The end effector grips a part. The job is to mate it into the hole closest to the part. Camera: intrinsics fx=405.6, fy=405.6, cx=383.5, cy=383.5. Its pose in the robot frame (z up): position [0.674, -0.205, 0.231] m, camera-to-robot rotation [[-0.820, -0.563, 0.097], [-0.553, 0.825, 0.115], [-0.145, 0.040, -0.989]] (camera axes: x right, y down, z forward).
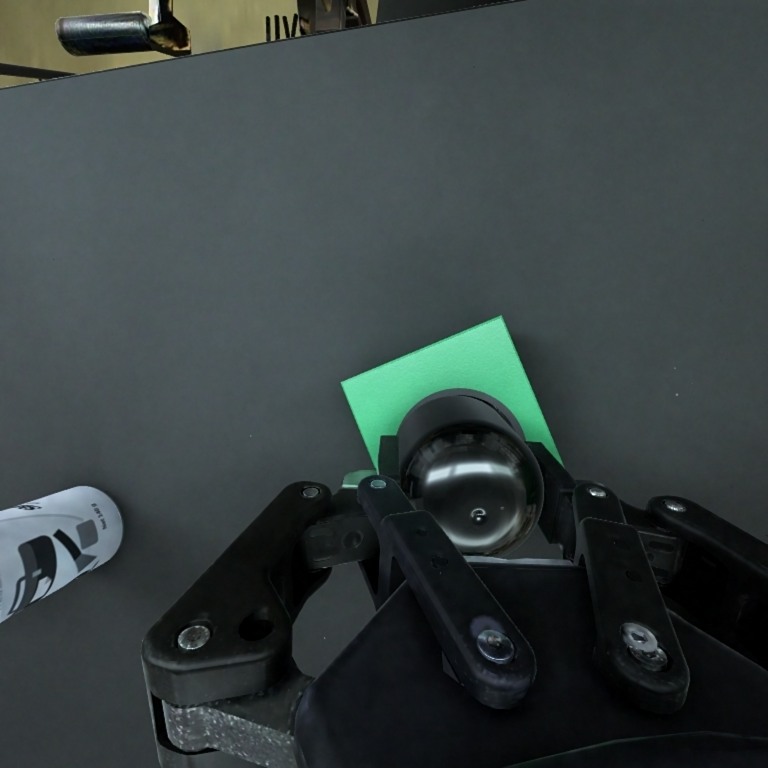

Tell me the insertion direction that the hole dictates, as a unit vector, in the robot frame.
[0.00, 0.00, -1.00]

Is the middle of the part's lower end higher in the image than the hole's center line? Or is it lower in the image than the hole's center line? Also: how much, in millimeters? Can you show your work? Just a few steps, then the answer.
Leading end at (452,453), hole at (459,453)
Gap along the axis ≈ 5.9 mm
Pushed straight in, it lands at (452,450)
Its miss has a component of 2.9 px toward the top of the picture
Scale that way ≈ 2.18 px/mm
Offset = 2.9 / 2.18 = 1.3 mm
Answer: 1.3 mm higher

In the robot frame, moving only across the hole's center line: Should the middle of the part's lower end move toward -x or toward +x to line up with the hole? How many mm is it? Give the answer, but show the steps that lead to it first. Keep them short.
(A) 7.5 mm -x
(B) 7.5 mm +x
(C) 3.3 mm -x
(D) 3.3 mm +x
Move to the right ≈ 3.1 mm, along [-0.83, -0.56, 0.00]
Move toward the bottom of the picture ≈ 1.3 mm, along [-0.56, 0.83, 0.00]
x: 3.1 × -0.83 + 1.3 × -0.56 = -3.3 mm
Answer: C

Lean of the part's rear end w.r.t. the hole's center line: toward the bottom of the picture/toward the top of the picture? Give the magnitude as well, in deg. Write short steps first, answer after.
Leading end at (452,453)
50 mm back along its center line: (477,512)
If it were straight, that would be at (456,486)
The difference has a component of 26.4 px toward the bottom of the picture
At about 3.09 px/mm, that's 26.4 / 3.09 = 8.5 mm
Its rear end leans asin(8.5 / 50) = 10° that way, so its leading end points toward the top of the picture
Answer: 10 deg down

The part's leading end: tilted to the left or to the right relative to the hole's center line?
Left

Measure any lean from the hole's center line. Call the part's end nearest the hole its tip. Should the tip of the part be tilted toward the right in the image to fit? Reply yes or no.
yes

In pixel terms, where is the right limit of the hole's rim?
(520,455)

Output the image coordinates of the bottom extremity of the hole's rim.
(458,511)

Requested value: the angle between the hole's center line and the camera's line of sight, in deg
12

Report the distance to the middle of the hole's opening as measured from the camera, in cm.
19.0 cm

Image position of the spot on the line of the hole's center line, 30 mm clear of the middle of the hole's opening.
(462,470)
